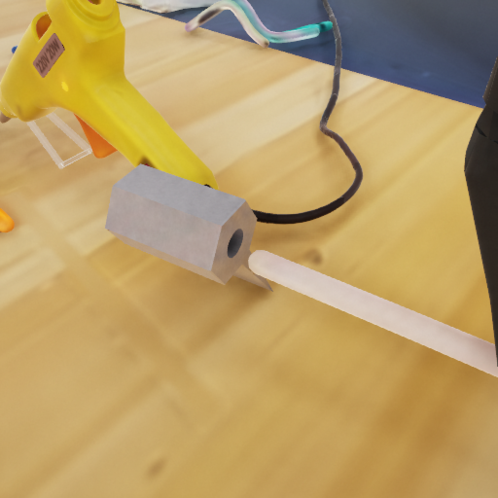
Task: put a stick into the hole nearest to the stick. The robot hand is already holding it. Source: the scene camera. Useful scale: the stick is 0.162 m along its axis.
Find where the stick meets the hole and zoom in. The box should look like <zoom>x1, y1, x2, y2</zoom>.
<zoom>170, 170, 310, 310</zoom>
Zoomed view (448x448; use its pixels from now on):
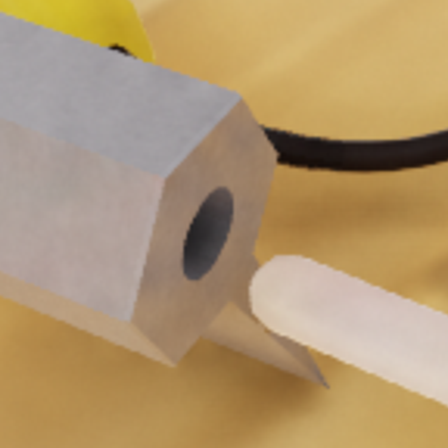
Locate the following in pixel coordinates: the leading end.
(256, 280)
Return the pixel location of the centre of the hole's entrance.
(208, 234)
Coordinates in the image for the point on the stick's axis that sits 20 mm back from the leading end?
(441, 359)
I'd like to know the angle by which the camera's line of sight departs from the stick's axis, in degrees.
70.2°
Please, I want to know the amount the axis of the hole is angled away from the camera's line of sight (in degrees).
66.4°
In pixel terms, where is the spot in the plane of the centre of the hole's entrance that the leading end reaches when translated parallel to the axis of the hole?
(222, 267)
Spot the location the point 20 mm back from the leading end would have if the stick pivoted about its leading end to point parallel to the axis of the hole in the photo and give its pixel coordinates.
(442, 352)
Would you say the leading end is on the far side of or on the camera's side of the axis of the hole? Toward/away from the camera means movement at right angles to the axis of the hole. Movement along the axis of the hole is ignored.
far side
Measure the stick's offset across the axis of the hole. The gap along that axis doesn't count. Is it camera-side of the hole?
No.
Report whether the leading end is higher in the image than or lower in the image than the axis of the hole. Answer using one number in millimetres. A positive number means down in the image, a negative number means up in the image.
2.5
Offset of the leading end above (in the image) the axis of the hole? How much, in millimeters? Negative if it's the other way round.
-2.5
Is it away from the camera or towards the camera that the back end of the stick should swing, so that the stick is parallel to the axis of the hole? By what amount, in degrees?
towards, 1.8°
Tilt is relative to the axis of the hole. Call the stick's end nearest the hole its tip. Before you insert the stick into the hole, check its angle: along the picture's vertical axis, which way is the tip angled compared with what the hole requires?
Up
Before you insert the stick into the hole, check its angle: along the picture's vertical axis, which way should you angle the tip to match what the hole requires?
Down
